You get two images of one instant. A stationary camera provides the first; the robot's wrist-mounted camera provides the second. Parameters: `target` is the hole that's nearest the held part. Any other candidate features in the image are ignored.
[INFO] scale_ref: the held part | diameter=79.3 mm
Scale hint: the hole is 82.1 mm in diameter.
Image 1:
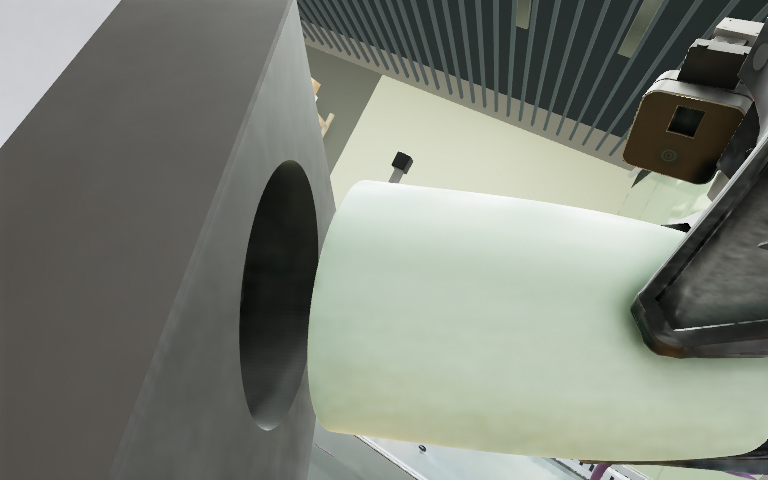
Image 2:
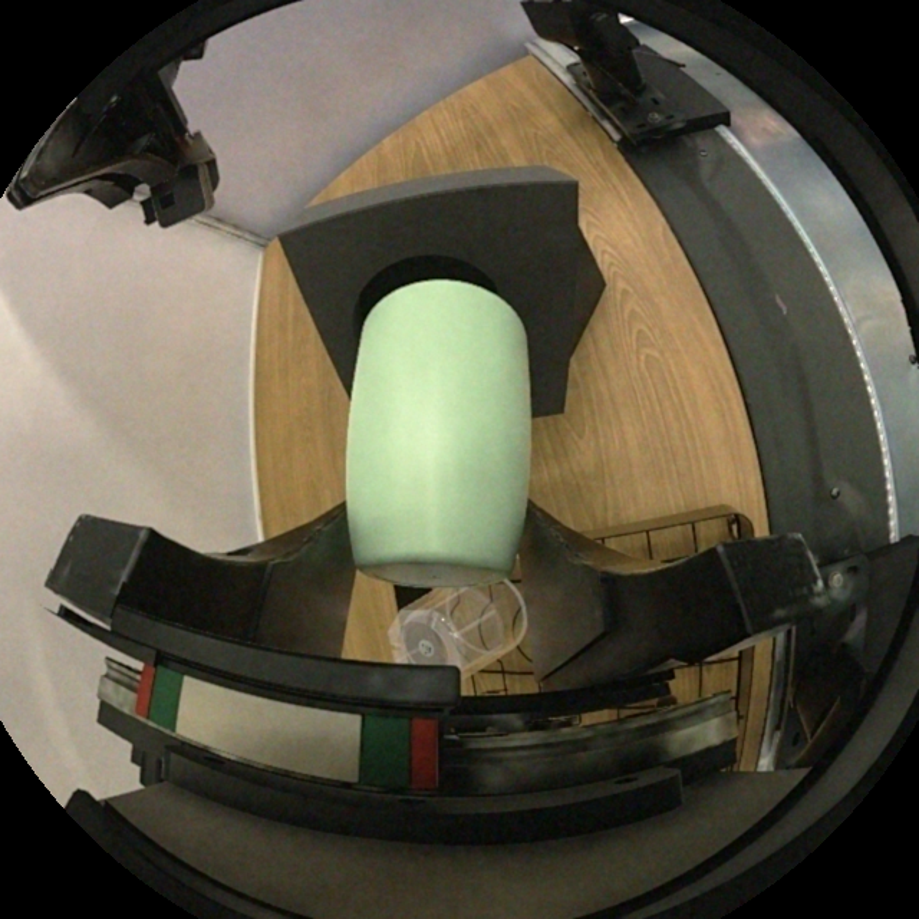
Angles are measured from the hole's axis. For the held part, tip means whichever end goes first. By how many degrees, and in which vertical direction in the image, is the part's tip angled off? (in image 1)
4° up
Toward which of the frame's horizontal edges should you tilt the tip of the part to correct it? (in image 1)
Toward the bottom edge
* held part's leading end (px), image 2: (443, 348)
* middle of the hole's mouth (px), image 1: (290, 289)
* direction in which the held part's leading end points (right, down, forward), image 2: [0.01, -0.88, 0.48]
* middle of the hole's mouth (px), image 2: (430, 327)
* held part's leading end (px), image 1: (356, 300)
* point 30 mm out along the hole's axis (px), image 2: (432, 362)
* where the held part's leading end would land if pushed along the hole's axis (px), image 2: (440, 325)
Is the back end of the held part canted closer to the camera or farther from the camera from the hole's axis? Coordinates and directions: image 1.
closer
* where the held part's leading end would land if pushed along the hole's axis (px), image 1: (294, 297)
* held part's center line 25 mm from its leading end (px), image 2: (441, 388)
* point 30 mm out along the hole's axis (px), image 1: (384, 294)
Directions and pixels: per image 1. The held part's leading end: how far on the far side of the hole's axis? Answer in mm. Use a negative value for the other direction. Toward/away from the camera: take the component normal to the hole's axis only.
5.2
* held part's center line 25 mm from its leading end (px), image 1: (432, 309)
